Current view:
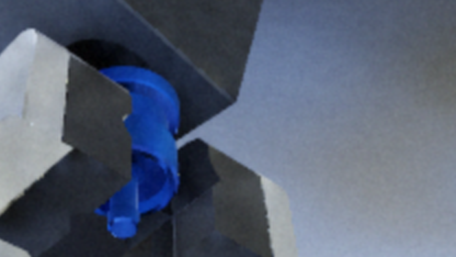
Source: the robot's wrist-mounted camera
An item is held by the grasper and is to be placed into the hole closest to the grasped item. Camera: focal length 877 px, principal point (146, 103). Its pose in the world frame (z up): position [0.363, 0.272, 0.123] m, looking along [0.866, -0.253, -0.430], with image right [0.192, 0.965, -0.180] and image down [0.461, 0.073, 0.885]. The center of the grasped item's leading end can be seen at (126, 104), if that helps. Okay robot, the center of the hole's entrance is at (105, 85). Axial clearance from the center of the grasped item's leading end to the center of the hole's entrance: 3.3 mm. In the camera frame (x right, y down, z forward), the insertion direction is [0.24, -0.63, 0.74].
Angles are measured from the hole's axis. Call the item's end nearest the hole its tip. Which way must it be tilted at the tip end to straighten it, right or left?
right
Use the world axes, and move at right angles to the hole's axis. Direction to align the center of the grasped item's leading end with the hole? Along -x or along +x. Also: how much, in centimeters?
0.04 cm -x
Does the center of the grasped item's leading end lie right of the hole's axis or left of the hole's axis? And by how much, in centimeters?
0.37 cm right
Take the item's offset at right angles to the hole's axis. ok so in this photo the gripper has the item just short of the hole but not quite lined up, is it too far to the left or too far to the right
too far to the right
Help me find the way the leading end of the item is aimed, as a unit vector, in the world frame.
[0.34, -0.24, -0.91]
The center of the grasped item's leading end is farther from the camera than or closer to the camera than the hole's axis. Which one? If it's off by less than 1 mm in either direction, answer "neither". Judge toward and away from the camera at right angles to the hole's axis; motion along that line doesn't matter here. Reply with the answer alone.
closer
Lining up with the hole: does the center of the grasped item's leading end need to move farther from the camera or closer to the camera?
farther
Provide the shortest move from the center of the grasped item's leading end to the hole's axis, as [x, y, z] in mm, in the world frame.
[-0.4, -3.9, -0.2]
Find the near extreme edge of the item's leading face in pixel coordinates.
(142, 65)
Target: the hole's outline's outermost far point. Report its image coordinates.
(89, 123)
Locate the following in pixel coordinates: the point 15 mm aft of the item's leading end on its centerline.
(124, 184)
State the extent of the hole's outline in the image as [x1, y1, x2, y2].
[50, 39, 160, 129]
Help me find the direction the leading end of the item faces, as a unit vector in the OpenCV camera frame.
[0.00, -0.66, 0.75]
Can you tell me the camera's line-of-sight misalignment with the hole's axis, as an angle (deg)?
42
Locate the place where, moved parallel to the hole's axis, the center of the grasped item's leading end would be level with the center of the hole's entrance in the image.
(132, 90)
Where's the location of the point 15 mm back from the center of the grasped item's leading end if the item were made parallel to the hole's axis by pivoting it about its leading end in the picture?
(94, 180)
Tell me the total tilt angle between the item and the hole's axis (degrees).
14
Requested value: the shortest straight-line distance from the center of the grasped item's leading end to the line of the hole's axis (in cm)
0.39
